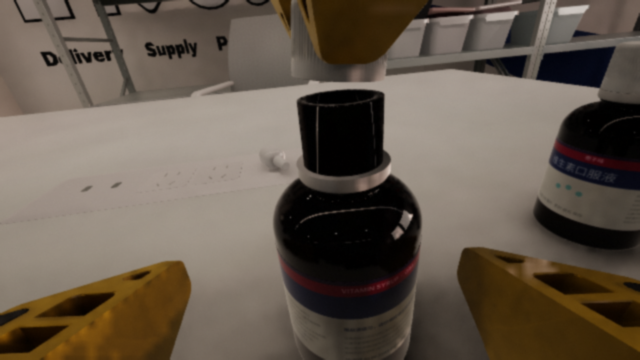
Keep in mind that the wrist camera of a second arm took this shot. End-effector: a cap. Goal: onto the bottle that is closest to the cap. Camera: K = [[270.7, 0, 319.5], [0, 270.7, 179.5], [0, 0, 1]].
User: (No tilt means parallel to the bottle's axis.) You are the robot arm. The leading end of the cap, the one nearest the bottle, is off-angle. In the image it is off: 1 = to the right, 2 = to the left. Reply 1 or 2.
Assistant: 2

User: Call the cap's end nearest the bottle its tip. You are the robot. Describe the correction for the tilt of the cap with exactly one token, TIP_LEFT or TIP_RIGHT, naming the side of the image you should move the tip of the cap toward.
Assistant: TIP_RIGHT

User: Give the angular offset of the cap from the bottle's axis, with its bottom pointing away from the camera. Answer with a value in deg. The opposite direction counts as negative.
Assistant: -2

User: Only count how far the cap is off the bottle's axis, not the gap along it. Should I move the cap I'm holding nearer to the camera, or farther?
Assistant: I should move it nearer.

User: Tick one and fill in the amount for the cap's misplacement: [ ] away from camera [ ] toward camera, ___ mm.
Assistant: Away from camera, 11.3 mm
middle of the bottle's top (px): (339, 96)
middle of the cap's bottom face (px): (337, 77)
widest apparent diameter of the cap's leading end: 93 px
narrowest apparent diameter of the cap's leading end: 9 px
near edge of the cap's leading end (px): (338, 82)
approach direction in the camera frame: [0.08, 0.89, 0.45]
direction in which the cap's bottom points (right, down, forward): [-0.02, 0.90, 0.43]
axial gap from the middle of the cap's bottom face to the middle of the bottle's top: 3.6 mm
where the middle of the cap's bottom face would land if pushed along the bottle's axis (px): (338, 90)
